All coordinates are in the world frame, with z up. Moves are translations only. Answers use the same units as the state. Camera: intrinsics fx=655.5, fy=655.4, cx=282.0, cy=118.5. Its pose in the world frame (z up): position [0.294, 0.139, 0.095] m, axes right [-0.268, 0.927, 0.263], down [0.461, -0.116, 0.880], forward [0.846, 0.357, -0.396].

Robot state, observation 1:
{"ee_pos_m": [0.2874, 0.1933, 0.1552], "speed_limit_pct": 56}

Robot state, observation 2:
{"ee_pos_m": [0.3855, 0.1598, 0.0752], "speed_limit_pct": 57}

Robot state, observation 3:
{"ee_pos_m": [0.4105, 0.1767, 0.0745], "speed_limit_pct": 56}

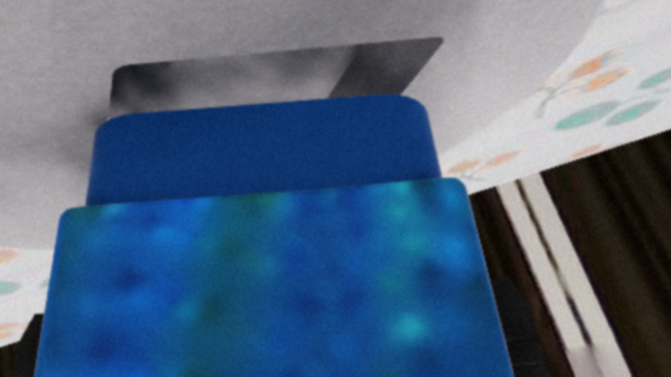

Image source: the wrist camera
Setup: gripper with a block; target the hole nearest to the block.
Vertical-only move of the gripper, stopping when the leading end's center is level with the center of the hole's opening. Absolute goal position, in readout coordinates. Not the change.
[0.4105, 0.1767, 0.0619]
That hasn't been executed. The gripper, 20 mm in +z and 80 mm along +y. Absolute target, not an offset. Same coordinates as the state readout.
[0.4105, 0.2567, 0.0945]
